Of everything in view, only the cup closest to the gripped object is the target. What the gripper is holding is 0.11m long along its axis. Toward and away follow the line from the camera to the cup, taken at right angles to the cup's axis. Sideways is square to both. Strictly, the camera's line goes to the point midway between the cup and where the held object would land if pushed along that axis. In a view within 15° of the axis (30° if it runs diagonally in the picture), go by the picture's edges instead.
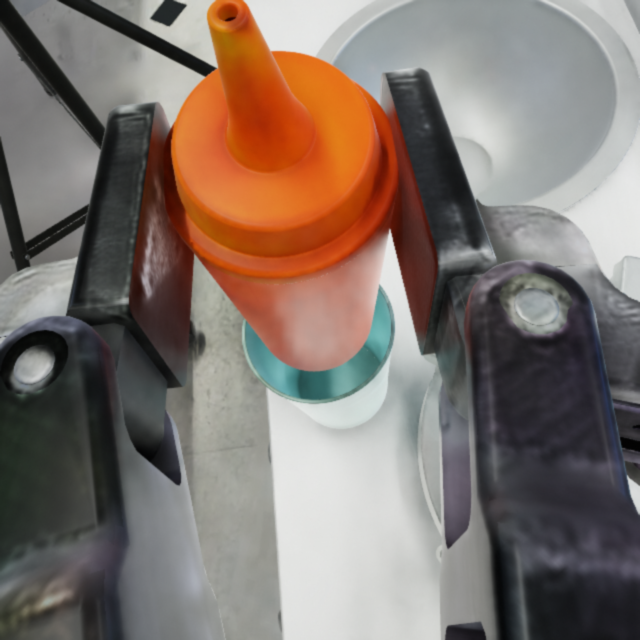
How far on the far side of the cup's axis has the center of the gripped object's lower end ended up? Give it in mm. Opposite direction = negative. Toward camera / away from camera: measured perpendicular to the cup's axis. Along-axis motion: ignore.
+1.8
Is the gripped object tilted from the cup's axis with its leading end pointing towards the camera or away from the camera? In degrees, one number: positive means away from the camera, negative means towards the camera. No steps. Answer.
+8.3
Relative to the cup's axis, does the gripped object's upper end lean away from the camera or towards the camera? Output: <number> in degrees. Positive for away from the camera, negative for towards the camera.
-8.3
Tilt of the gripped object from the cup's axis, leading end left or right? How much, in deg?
left, 2.4 degrees
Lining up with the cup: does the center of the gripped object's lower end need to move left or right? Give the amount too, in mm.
left, 0.9 mm
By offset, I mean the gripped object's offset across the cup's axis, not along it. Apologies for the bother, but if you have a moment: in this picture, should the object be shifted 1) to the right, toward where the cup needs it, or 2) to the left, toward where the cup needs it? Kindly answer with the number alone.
2
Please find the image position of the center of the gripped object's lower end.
(315, 315)
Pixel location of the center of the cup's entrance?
(316, 326)
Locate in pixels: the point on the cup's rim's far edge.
(291, 267)
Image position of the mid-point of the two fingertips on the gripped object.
(277, 135)
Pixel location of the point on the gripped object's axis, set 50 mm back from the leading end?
(299, 252)
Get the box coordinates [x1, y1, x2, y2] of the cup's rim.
[246, 260, 391, 399]
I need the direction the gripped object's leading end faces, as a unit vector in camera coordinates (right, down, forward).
[0.05, 0.25, 0.97]
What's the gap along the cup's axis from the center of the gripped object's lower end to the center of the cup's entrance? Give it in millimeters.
4.3 mm
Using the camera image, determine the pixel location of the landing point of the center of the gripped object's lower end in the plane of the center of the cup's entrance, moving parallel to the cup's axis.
(317, 320)
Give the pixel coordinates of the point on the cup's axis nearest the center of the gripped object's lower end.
(314, 321)
